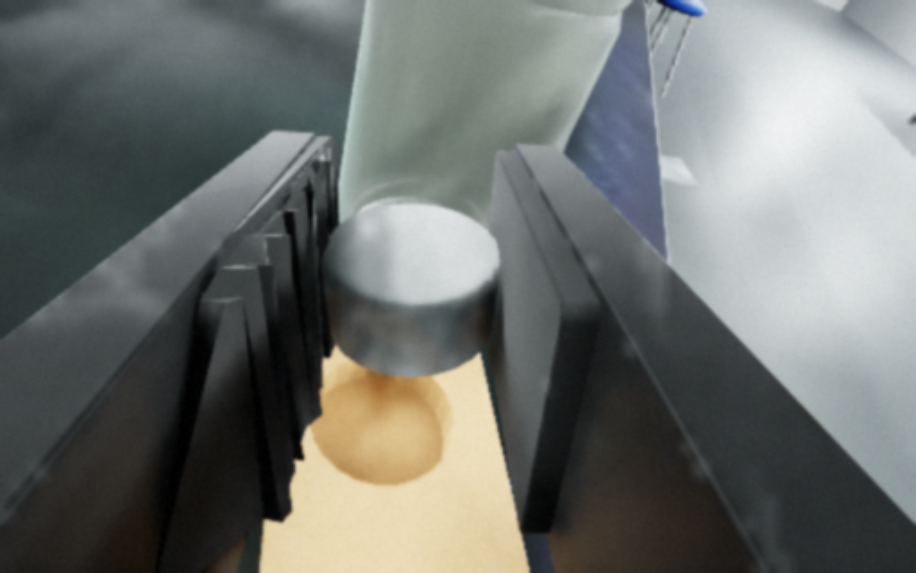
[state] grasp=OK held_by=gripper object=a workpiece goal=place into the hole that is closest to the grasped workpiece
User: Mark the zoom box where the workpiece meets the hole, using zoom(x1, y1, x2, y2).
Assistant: zoom(170, 73, 670, 573)
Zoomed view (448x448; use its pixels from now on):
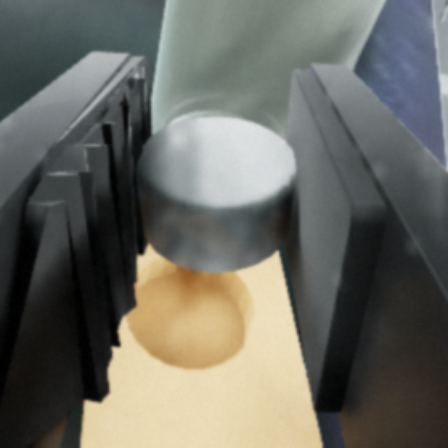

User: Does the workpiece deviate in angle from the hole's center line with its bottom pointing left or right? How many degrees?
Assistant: Right, 13°

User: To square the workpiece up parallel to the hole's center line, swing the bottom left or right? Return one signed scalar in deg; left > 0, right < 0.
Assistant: 13

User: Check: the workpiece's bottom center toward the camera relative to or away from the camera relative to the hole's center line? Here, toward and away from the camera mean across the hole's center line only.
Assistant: Toward

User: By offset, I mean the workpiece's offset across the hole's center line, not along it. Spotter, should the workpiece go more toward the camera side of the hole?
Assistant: No
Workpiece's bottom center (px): [216, 221]
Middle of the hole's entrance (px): [192, 305]
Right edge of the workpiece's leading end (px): [288, 233]
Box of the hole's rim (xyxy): [124, 252, 254, 369]
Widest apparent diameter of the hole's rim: 131 px
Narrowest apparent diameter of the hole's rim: 115 px
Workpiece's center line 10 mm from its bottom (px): [217, 174]
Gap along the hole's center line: 34.3 mm
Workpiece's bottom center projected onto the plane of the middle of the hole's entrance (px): [182, 321]
